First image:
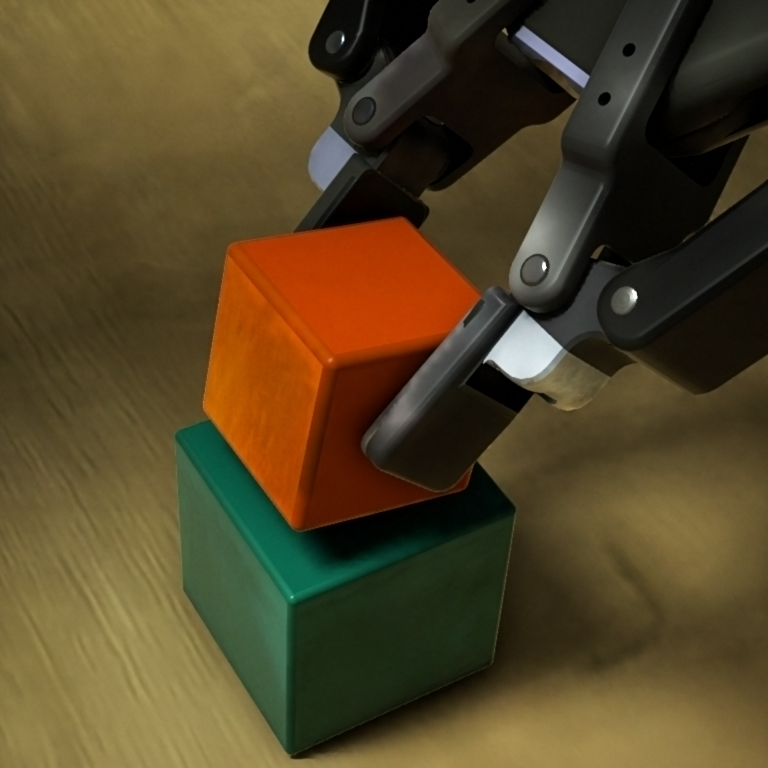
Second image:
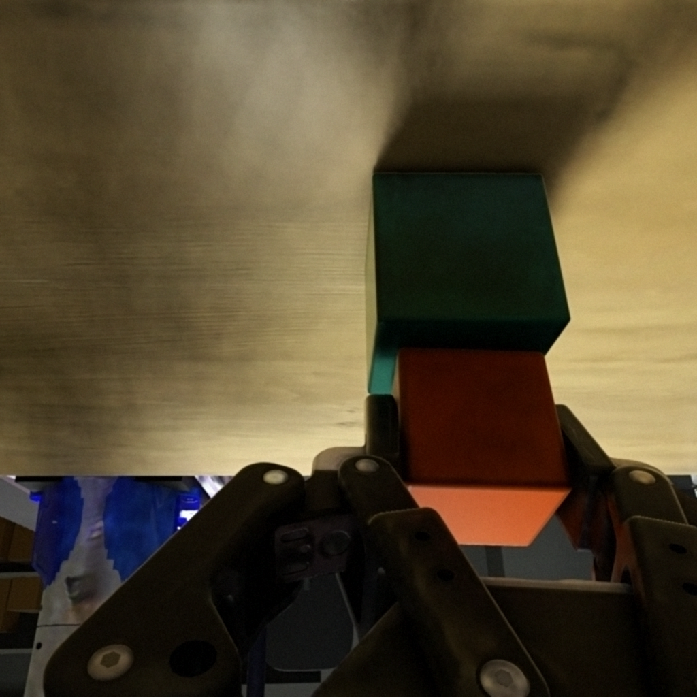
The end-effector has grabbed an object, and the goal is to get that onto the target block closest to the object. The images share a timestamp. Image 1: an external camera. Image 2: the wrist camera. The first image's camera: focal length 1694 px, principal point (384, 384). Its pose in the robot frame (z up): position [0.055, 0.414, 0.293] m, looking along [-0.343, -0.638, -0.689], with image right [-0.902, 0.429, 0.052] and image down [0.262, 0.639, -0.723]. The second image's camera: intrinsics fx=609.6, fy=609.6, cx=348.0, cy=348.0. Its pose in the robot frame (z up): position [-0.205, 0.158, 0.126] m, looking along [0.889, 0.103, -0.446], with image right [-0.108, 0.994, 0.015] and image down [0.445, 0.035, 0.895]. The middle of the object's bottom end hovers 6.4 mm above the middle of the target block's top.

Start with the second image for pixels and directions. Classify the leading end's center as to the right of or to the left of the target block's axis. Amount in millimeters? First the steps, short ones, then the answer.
Leading end at (459, 386), target block at (457, 363)
Gap along the axis ≈ 6.4 mm
Pushed straight on, it lands at (457, 367)
Its miss has a component of 0.5 px to the left
Scale that way ≈ 3.46 px/mm
Offset = 0.5 / 3.46 = 0.1 mm
Answer: Left, 0.1 mm

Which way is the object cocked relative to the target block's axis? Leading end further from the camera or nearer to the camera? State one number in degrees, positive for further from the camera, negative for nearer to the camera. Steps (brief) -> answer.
Leading end at (459, 386)
30 mm back along its center line: (469, 482)
If it were straight, that would be at (470, 489)
The difference has a component of 5.0 px nearer to the camera
At about 0.89 px/mm, that's 5.0 / 0.89 = 5.6 mm
Its back end leans asin(5.6 / 30) = 11° that way, so its leading end points further from the camera
Answer: 11

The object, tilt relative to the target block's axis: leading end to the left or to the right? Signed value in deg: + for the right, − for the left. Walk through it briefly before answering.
Leading end at (459, 386)
30 mm back along its center line: (469, 482)
If it were straight, that would be at (470, 489)
The difference has a component of 0.1 px to the left
At about 3.83 px/mm, that's 0.1 / 3.83 = 0.0 mm
Its back end leans asin(0.0 / 30) = 0° that way
Answer: 0

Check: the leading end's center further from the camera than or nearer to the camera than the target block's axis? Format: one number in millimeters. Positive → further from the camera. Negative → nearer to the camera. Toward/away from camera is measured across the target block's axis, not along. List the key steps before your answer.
The second image: leading end at (459, 386), target block at (457, 363)
The first image: leading end at (333, 451), target block at (343, 467)
Let g be the gap along the axis, d the offset away from the second image's camera, and s the offset to the right in the second image
s ≈ -0.1 mm
In the second image it looks 6.9 mm out along the axis: 0.91 g + 0.42 d = 6.9
In the first image it looks 3.0 mm out along the axis: 0.69 g - 0.51 d - 0.52 s = 3.0
Solving: g = 6.3 mm, d = 2.8 mm
Answer: 2.8

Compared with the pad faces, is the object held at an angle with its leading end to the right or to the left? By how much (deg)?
Left, 1 degree

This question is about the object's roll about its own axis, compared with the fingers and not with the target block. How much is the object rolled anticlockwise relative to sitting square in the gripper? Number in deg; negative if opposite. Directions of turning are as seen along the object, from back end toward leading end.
0

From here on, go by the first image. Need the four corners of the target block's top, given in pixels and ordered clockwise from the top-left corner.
(171, 429), (388, 350), (521, 507), (290, 603)

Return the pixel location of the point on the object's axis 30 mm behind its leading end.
(360, 325)

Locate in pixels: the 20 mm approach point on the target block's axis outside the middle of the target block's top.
(347, 394)

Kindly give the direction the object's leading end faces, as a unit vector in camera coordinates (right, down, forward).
[-0.19, 0.79, 0.58]

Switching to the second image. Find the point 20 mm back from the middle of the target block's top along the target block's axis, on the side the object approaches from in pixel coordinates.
(464, 428)

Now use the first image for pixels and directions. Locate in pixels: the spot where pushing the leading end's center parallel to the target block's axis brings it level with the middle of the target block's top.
(332, 474)
